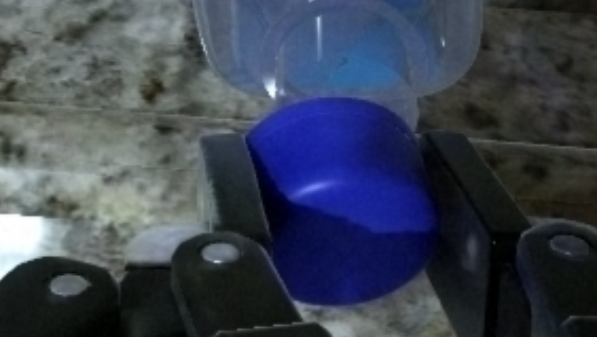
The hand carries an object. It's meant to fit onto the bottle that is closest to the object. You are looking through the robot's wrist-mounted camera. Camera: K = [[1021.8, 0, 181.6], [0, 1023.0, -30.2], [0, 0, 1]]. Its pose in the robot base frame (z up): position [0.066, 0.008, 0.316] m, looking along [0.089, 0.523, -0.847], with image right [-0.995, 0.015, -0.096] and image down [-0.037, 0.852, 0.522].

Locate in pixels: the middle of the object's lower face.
(325, 165)

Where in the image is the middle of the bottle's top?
(345, 114)

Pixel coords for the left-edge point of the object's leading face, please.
(233, 175)

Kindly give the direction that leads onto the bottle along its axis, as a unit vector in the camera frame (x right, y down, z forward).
[0.10, -0.52, 0.85]

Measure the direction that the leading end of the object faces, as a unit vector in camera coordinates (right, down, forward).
[-0.03, -0.56, 0.83]

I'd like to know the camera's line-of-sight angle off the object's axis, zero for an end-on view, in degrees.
45.8 deg

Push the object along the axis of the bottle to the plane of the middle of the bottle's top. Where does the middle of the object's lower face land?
(323, 106)

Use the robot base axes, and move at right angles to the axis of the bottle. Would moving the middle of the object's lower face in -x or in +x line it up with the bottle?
-x

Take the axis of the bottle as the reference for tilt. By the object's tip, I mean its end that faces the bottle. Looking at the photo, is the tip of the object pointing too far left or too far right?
It's pointing too far left.

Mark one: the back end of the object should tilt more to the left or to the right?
left

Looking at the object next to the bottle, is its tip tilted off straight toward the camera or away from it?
Its tip is tilted off toward the camera.

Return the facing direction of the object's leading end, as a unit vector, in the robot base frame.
[0.13, -0.04, -0.99]

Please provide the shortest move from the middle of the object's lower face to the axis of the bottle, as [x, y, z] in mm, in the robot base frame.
[-4.0, 1.5, 0.0]

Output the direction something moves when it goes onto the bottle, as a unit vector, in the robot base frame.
[0.00, 0.00, -1.00]

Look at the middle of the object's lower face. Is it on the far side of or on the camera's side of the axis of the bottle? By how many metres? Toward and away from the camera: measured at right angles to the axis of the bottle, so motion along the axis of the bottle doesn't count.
Camera's side, 0.0019 m

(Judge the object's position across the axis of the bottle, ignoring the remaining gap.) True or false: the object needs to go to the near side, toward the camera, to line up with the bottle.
False

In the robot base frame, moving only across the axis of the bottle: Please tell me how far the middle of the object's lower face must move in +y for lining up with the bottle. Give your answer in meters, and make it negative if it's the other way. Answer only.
+0.0015

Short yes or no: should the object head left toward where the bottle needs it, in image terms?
No

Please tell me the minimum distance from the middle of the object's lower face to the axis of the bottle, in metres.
0.0043 m
